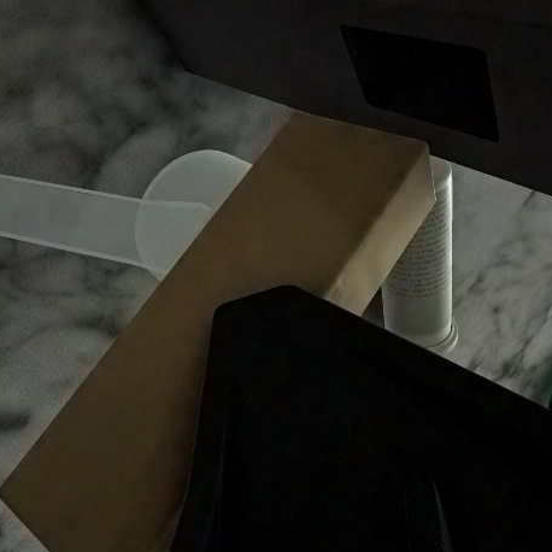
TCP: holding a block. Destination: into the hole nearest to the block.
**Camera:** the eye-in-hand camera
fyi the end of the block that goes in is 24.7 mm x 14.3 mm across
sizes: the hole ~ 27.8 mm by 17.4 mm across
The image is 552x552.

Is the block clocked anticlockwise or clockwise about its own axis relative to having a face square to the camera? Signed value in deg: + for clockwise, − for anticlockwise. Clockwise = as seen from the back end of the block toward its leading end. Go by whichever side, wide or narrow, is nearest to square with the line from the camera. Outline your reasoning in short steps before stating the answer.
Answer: Across its leading end, its midline runs from (305, 137) to (434, 172)
Square to the camera, that would run from (305, 111) to (427, 196)
So it's rolled about 33° anticlockwise
Answer: -33

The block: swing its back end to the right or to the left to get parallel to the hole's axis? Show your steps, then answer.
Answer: Leading end at (365, 153)
50 mm back along its center line: (186, 403)
If it were straight, that would be at (152, 375)
The difference has a component of 42.0 px to the right
At about 6.73 px/mm, that's 42.0 / 6.73 = 6.2 mm
Its back end leans asin(6.2 / 50) = 7° that way, so its leading end points to the left
Answer: left

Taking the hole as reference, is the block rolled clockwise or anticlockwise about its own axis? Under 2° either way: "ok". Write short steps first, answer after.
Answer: Across its leading end, its midline runs from (305, 137) to (434, 172)
Matched to the hole, that would run from (307, 143) to (433, 166)
So it's rolled about 6° clockwise
Answer: clockwise

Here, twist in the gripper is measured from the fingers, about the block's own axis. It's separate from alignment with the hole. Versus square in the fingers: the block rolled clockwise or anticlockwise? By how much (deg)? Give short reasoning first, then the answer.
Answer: Across its leading end, its midline runs from (305, 137) to (434, 172)
Square in the fingers, that would run from (308, 145) to (432, 164)
So it's rolled about 9° clockwise
Answer: 9° clockwise

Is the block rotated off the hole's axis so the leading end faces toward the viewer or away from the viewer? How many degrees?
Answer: 7° away

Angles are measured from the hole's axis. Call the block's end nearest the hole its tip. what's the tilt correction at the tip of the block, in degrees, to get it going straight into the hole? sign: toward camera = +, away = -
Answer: +7°

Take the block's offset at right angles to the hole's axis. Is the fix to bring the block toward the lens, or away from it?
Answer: Toward the lens, 5.6 mm.

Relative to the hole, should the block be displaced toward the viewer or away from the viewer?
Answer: Toward the viewer
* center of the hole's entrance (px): (416, 81)
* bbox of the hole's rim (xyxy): [338, 23, 500, 143]
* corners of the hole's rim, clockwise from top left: (338, 23), (485, 49), (500, 143), (366, 104)
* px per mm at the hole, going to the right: 6.3
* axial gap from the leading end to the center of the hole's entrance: 12.1 mm
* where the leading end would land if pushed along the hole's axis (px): (412, 105)
